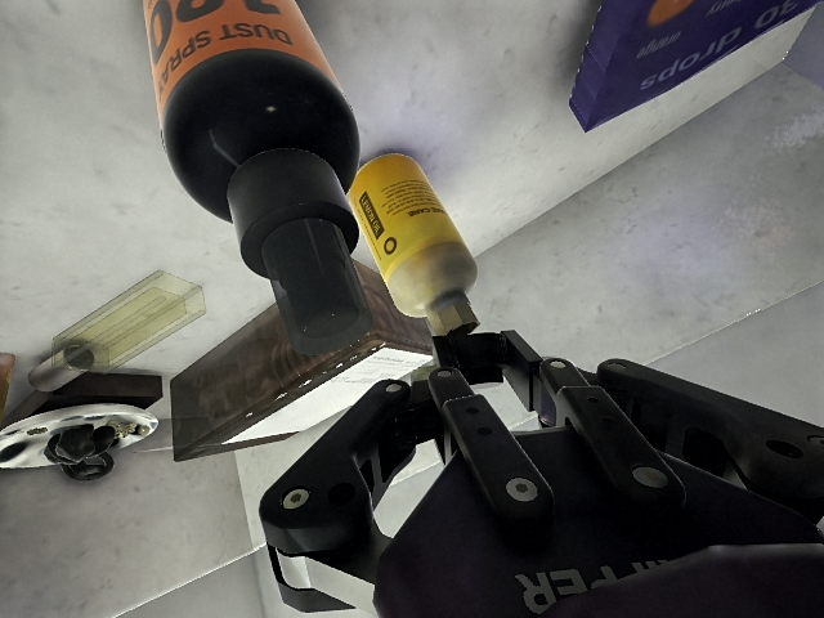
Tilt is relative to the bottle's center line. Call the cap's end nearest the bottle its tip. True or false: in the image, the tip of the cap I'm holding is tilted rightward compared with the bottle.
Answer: True

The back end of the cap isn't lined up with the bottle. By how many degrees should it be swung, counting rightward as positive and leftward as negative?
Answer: +18°

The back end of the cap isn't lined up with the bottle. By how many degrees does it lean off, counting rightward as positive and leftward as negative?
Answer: -18°

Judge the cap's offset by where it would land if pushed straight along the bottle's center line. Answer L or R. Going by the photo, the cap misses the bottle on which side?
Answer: R
